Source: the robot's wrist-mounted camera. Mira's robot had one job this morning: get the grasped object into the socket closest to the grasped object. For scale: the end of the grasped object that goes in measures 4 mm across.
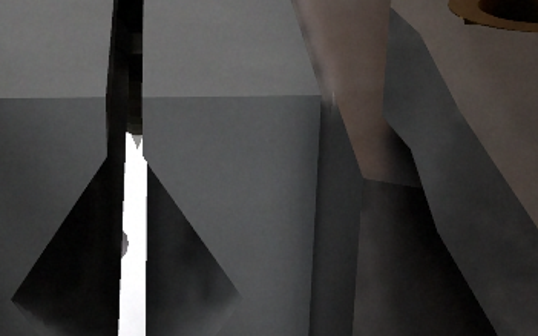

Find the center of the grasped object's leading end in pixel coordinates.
(137, 150)
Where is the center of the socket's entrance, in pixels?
(106, 243)
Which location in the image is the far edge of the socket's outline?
(105, 222)
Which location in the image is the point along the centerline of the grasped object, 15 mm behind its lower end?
(136, 79)
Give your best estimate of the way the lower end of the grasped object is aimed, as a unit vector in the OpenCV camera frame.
[0.05, 0.32, 0.95]
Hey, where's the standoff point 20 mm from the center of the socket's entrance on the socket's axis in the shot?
(101, 187)
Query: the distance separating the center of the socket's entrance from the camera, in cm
16.7 cm
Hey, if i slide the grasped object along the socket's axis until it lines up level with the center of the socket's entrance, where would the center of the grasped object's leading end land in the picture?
(139, 240)
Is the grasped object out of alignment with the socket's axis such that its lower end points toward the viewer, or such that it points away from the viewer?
Toward
